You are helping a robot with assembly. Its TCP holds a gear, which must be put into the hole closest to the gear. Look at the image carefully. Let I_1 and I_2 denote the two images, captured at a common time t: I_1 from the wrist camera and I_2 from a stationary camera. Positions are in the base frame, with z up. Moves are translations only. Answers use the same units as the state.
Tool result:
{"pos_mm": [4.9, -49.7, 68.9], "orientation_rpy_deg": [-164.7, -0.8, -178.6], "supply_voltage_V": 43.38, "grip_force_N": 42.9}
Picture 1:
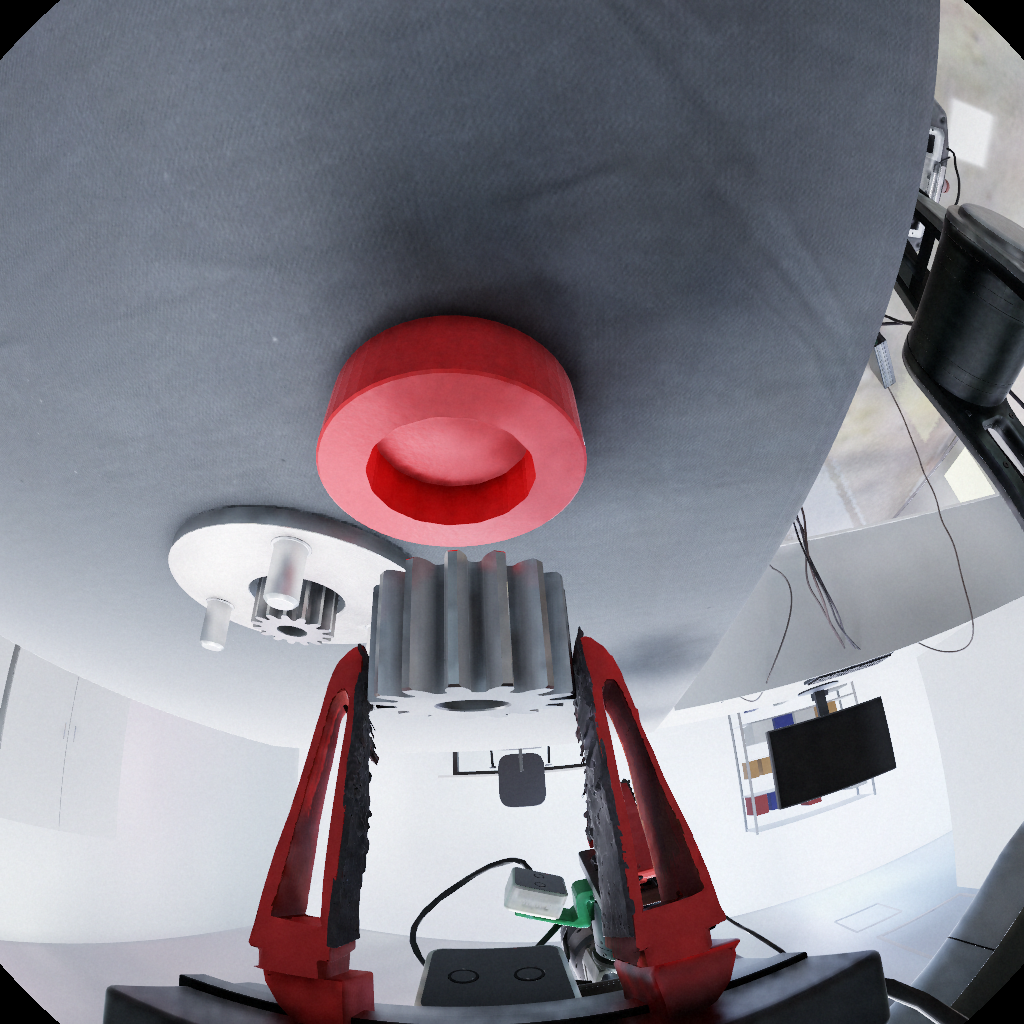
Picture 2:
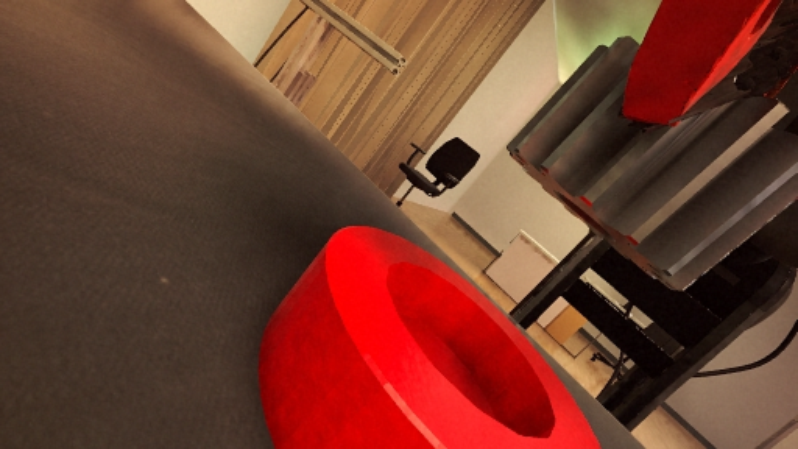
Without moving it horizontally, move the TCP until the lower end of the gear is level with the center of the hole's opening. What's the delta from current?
[0.0, 0.0, -34.2]
